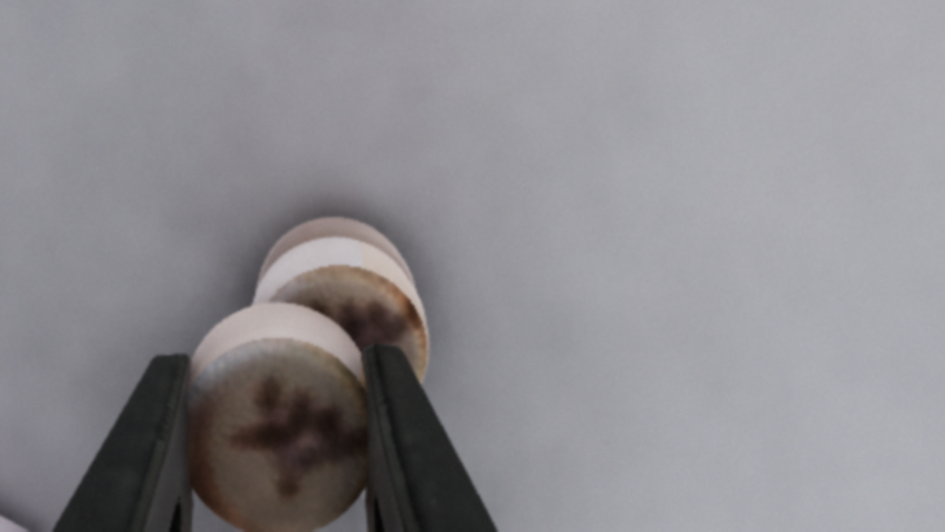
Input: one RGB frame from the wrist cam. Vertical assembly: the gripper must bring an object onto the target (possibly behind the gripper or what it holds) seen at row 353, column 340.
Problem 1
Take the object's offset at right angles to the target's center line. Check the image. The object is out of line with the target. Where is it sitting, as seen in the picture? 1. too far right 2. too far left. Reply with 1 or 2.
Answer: 2
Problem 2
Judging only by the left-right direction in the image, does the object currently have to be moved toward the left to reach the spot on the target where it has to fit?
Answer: No
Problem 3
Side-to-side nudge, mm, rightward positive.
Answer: 9.1 mm
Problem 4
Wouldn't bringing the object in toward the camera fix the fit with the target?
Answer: Yes
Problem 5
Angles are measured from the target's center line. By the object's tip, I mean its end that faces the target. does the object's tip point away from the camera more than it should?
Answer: yes
